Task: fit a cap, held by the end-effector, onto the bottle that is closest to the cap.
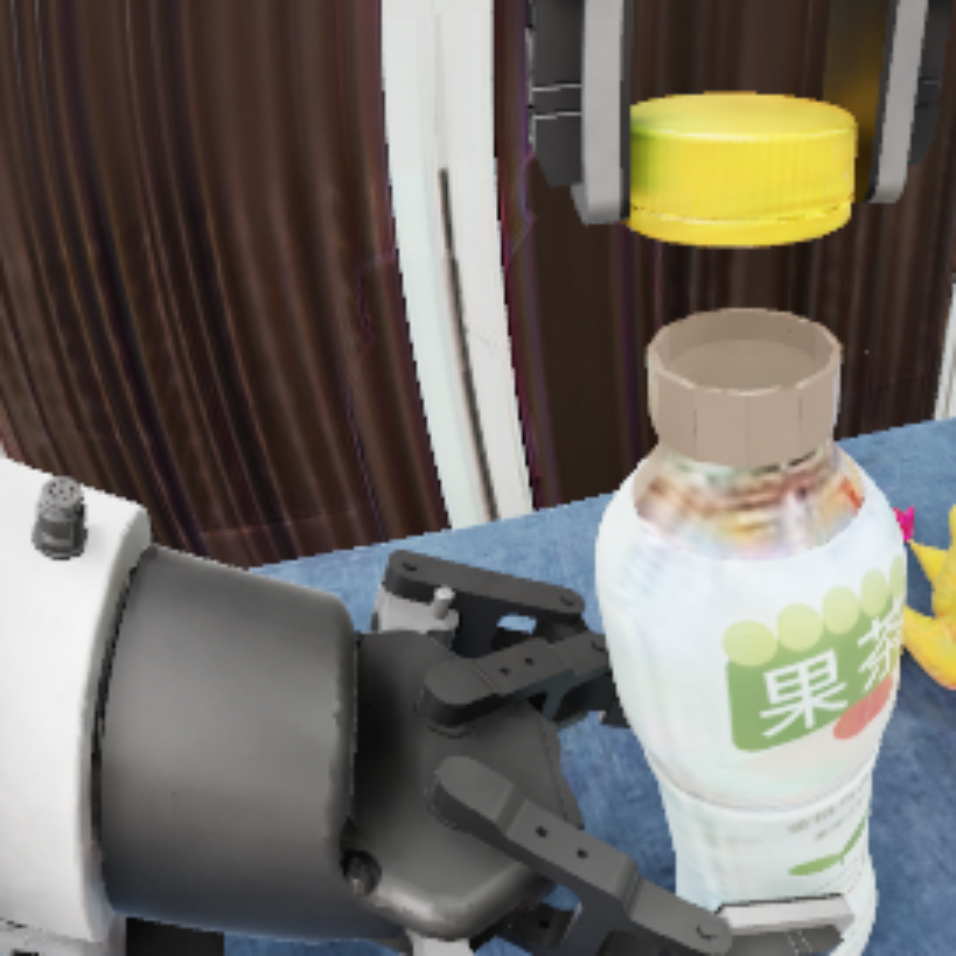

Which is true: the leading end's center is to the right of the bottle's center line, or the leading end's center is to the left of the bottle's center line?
Left

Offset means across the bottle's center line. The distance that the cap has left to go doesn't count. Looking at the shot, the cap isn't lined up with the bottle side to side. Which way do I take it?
Right

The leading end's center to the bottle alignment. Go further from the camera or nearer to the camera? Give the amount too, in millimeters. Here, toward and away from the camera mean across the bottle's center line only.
Nearer, 6 mm
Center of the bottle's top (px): (744, 347)
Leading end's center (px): (733, 209)
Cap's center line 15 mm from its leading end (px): (736, 121)
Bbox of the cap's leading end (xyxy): [616, 179, 850, 248]
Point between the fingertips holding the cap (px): (734, 163)
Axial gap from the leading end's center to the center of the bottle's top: 23 mm
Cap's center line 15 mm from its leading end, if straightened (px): (736, 121)
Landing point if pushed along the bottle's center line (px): (731, 332)
